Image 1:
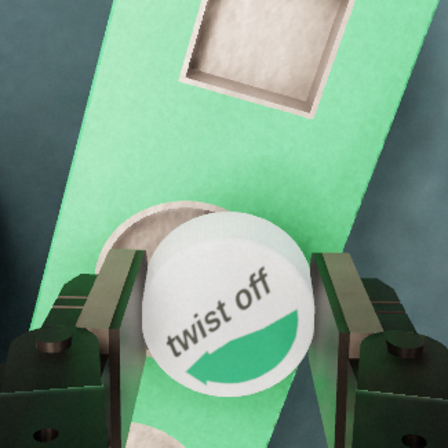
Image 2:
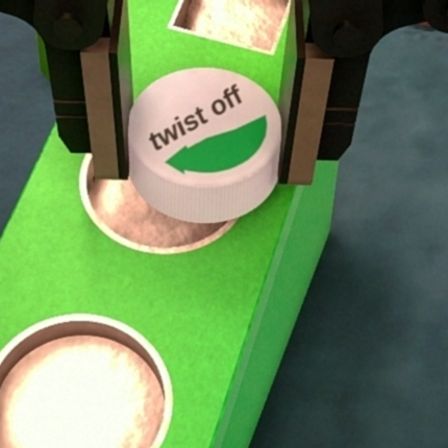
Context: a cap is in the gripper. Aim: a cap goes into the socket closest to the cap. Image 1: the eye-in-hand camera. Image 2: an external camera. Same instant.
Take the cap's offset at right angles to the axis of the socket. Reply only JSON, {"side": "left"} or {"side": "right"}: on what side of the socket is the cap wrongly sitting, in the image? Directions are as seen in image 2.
{"side": "right"}
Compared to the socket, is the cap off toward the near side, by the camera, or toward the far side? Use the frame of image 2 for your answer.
Toward the far side, 1.7 mm.
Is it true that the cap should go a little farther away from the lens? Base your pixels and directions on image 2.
No
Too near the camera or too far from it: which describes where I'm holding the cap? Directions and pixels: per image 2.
Too far from it.
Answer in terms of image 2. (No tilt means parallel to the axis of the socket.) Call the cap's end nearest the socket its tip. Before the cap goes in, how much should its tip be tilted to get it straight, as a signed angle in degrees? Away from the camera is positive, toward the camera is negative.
+4°
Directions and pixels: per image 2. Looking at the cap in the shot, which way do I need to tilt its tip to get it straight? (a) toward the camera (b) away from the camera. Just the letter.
b
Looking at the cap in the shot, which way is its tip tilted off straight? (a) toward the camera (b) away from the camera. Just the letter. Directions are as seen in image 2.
a
